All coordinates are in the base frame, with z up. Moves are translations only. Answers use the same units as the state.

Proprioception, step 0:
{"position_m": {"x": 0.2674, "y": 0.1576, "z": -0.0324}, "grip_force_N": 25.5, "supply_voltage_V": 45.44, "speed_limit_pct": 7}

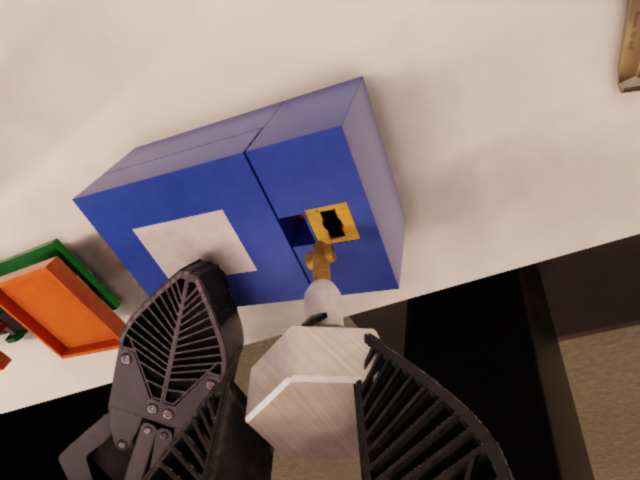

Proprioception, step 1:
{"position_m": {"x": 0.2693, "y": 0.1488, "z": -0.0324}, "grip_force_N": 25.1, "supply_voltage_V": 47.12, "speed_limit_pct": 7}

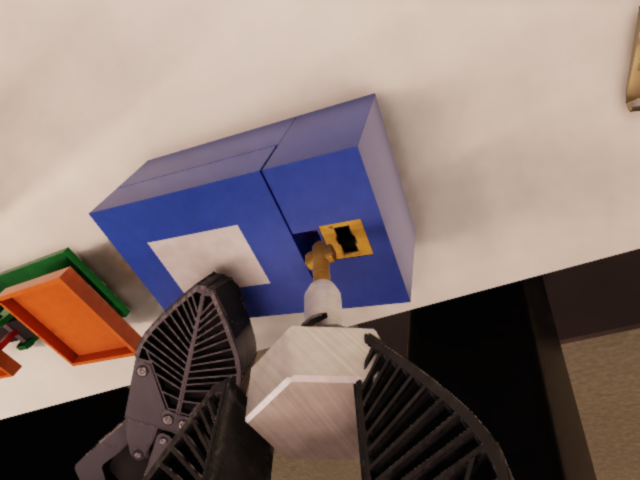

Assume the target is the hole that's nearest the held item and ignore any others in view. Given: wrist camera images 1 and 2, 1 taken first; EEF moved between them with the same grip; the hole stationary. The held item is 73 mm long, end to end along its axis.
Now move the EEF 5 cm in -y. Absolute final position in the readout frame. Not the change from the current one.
{"x": 0.2693, "y": 0.0988, "z": -0.0324}
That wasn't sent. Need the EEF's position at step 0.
{"x": 0.2674, "y": 0.1576, "z": -0.0324}
